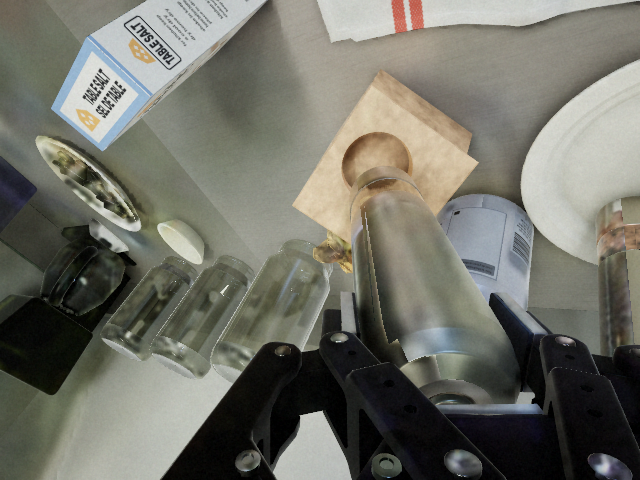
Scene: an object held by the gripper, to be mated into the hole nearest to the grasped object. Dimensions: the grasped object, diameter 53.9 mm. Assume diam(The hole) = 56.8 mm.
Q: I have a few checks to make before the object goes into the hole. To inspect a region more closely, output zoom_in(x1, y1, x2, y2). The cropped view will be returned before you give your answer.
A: zoom_in(260, 110, 560, 410)
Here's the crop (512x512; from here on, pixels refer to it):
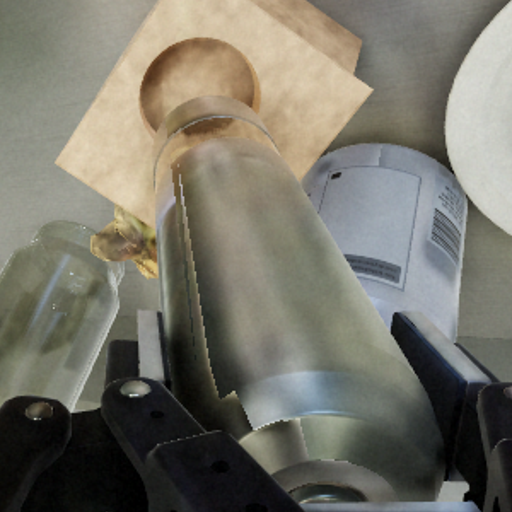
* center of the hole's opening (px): (199,99)
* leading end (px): (209,151)
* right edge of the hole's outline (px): (260,100)
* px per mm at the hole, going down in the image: 2.1
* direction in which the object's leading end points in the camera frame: [0.05, -0.41, 0.91]
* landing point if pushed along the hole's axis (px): (208,146)
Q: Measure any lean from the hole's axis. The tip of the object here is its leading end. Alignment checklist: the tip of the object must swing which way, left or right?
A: right
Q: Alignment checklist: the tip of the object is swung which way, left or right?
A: left
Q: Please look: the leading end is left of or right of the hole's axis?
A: right
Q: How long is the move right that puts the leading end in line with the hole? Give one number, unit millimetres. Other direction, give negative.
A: -5.4
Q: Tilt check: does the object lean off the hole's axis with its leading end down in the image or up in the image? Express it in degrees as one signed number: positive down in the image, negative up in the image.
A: -6
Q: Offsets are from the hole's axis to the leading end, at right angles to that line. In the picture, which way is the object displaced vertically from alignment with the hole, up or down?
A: Down
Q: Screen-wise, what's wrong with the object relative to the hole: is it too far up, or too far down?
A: It's too far down on the screen.
